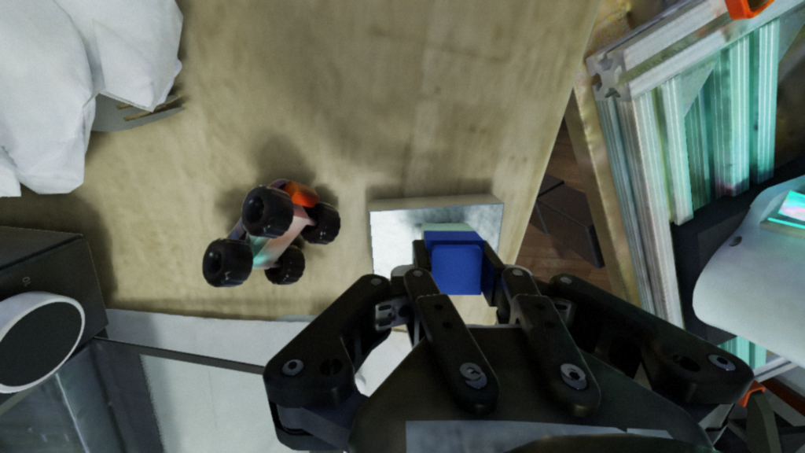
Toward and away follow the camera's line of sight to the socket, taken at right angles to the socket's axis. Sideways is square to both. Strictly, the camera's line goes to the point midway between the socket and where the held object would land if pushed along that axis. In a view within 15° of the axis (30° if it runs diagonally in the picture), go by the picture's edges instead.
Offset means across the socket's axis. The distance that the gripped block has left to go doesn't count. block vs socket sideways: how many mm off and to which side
5 mm, right
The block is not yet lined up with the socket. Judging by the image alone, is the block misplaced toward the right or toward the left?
Toward the right
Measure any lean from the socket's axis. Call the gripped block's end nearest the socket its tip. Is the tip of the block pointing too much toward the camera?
No
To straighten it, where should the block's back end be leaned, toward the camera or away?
It should be leaned away from the camera.
